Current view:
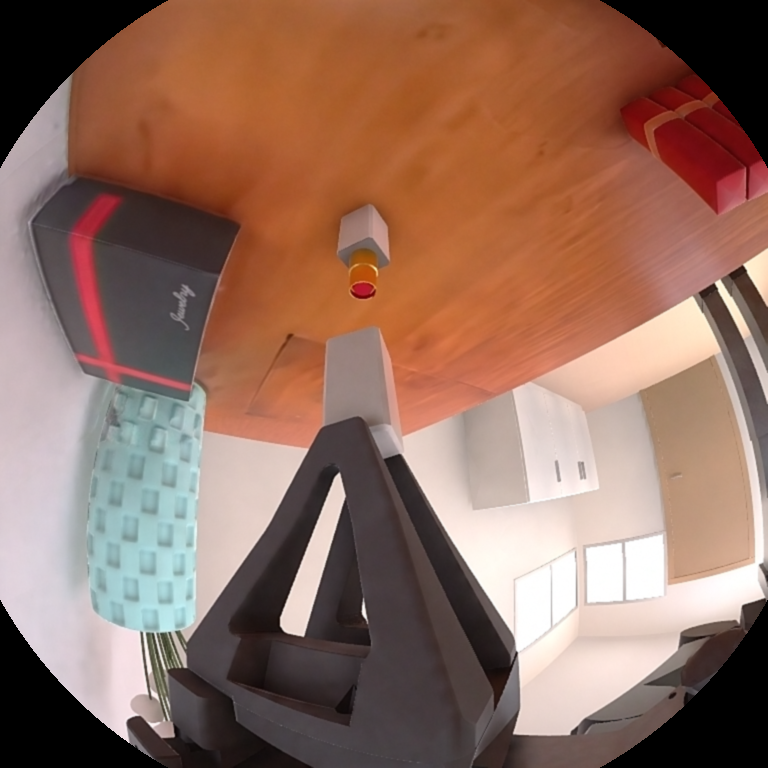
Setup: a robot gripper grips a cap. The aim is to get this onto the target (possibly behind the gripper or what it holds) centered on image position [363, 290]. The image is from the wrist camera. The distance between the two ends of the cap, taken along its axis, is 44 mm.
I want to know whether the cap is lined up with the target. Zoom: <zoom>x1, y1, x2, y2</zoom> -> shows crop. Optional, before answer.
<zoom>240, 260, 490, 510</zoom>
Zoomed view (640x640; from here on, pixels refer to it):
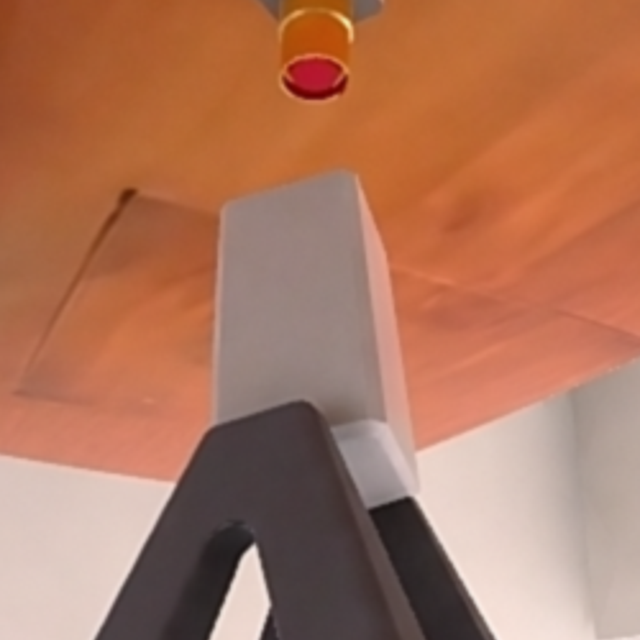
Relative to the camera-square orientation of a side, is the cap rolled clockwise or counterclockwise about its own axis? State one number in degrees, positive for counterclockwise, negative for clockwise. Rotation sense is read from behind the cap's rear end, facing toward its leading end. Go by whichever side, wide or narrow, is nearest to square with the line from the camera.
+16
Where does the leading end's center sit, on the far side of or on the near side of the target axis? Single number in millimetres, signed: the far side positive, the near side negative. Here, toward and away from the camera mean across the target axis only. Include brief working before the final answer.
Leading end at (306, 234), target at (314, 79)
Gap along the axis ≈ 35.6 mm
Pushed straight on, it lands at (309, 68)
Its miss has a component of 11.0 px to the near side
Scale that way ≈ 3.69 px/mm
Offset = 11.0 / 3.69 = 3.0 mm
Answer: -3.0
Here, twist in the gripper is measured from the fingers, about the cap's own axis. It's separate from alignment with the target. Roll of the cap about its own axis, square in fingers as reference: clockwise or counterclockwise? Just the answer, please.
Clockwise
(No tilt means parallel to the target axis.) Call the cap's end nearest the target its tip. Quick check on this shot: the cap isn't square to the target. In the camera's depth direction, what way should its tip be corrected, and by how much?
Toward the camera, 15°
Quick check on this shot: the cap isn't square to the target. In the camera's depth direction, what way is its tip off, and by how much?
Away from the camera, 15°
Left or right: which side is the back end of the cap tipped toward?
Right
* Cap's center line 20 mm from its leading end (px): (311, 334)
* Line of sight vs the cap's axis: 44°
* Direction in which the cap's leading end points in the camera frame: [-0.09, -0.77, 0.64]
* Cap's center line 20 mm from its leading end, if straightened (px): (305, 352)
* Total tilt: 15°
